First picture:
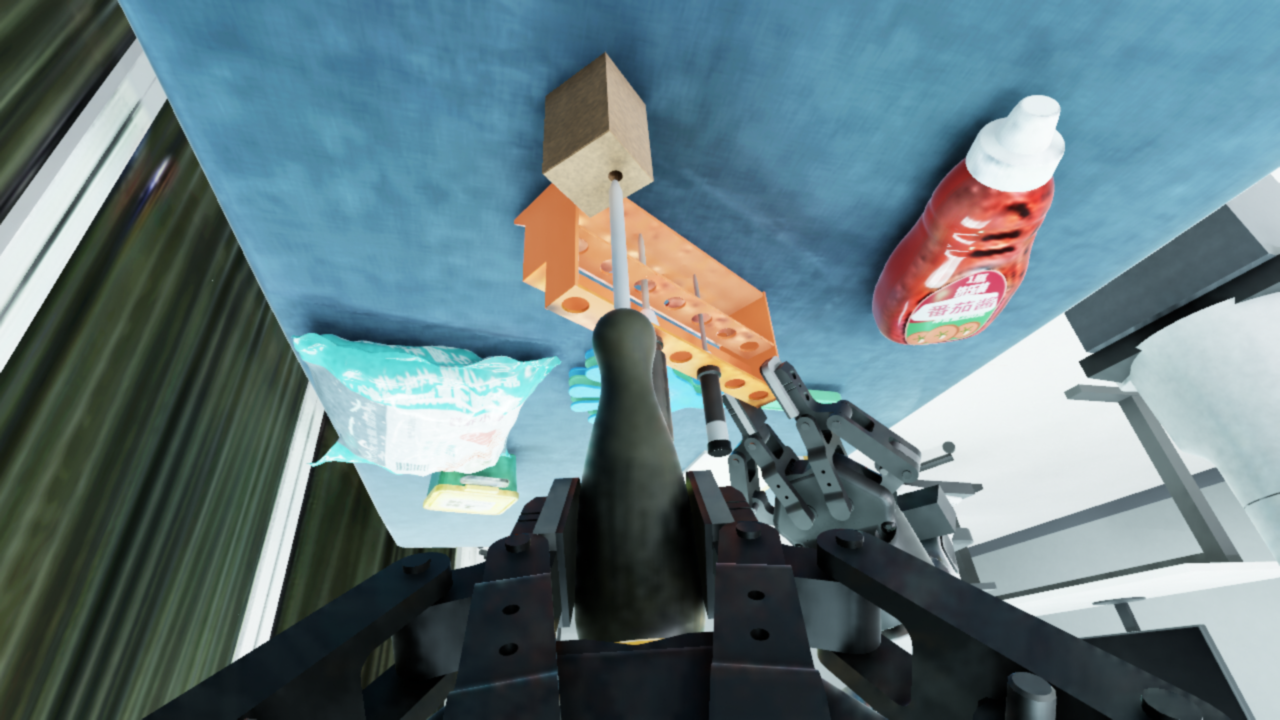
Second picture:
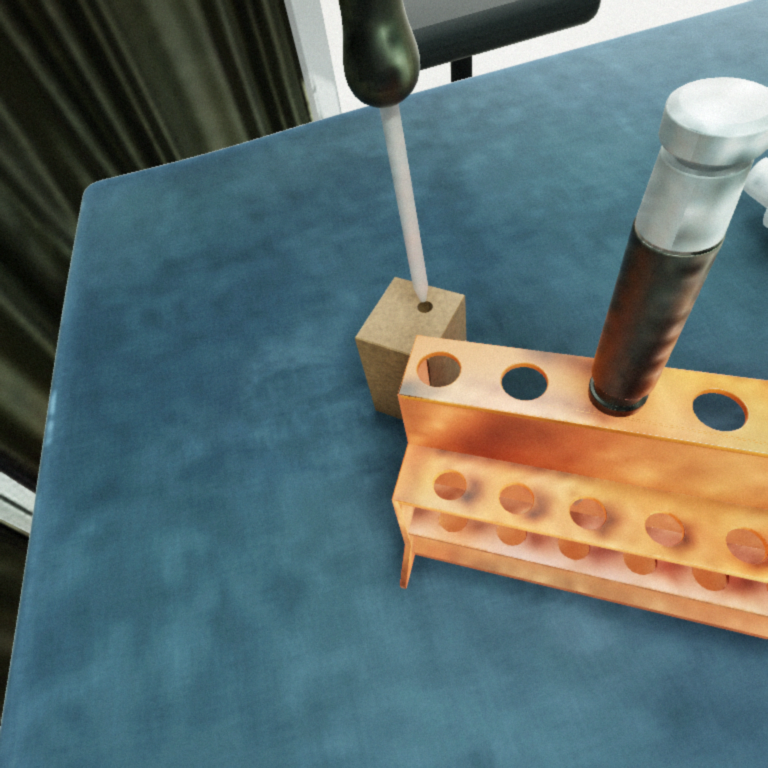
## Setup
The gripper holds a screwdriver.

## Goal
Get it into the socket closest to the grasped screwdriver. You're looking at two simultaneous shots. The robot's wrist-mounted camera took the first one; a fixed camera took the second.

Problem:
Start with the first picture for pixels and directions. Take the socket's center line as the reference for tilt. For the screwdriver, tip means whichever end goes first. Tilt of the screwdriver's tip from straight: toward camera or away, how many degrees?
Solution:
Away, 5.8°
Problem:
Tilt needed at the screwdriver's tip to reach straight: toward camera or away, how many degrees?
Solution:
Toward, 5.8°
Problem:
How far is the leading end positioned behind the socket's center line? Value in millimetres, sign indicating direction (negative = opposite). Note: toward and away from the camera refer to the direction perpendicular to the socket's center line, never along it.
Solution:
0
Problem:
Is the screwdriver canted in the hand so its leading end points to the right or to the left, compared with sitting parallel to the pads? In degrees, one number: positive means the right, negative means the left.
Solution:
-0.7
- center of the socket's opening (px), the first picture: [615, 176]
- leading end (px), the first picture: [614, 182]
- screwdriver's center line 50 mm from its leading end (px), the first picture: [619, 263]
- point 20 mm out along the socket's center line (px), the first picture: [617, 209]
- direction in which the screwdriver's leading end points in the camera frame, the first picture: [-0.06, -0.80, 0.60]
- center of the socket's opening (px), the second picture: [425, 306]
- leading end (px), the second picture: [423, 300]
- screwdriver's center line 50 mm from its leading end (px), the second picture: [403, 186]
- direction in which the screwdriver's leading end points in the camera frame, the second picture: [0.19, 0.63, 0.75]
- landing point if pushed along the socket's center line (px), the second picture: [423, 306]
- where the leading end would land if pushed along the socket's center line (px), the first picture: [614, 175]
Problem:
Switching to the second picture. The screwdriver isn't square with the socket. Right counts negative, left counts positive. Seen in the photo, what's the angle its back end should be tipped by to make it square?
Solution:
-2.4°
